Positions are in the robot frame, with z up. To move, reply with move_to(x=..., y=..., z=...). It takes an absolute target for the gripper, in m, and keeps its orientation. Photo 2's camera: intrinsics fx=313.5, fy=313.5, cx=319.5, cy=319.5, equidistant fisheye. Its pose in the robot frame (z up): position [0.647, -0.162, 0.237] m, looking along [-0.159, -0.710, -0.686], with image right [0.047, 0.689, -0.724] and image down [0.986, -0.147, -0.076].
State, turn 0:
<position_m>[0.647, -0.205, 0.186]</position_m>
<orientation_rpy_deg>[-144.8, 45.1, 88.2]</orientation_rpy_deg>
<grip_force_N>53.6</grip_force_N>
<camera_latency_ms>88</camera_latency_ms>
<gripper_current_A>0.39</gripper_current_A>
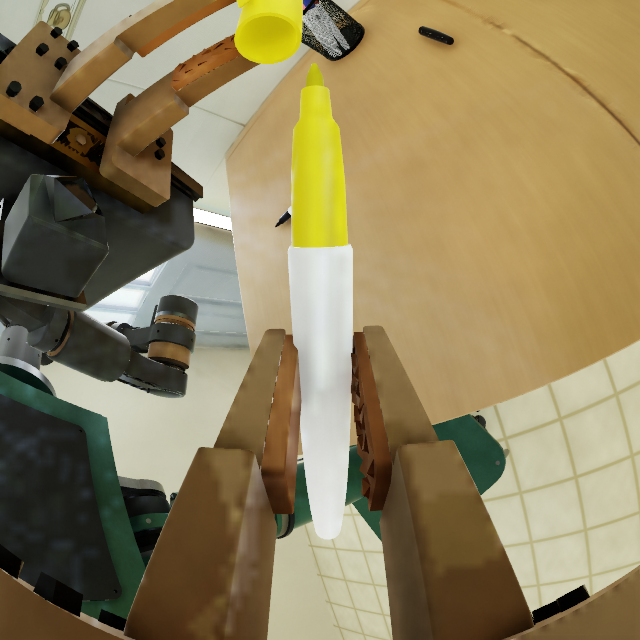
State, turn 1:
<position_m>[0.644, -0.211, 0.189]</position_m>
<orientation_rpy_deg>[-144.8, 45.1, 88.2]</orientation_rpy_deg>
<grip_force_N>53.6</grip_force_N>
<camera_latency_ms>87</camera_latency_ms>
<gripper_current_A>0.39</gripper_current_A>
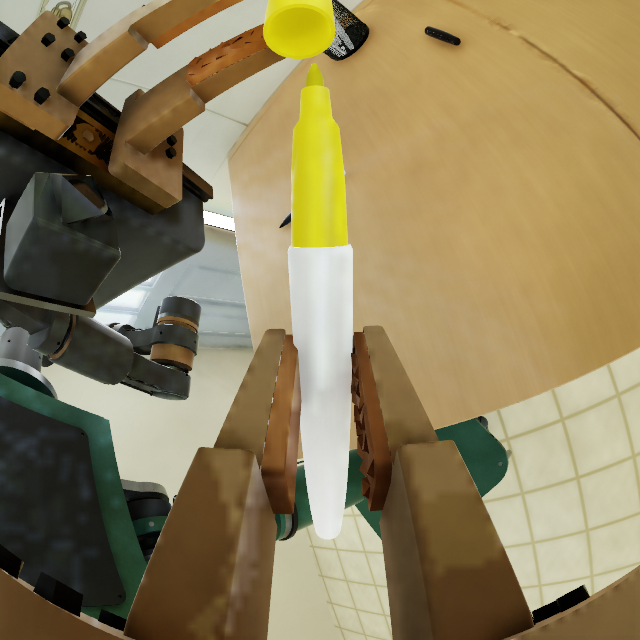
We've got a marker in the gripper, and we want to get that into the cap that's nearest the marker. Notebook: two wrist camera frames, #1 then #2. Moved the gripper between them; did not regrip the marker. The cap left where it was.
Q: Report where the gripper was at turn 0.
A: [0.647, -0.205, 0.186]
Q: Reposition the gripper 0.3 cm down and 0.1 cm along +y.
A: move_to(x=0.644, y=-0.210, z=0.186)
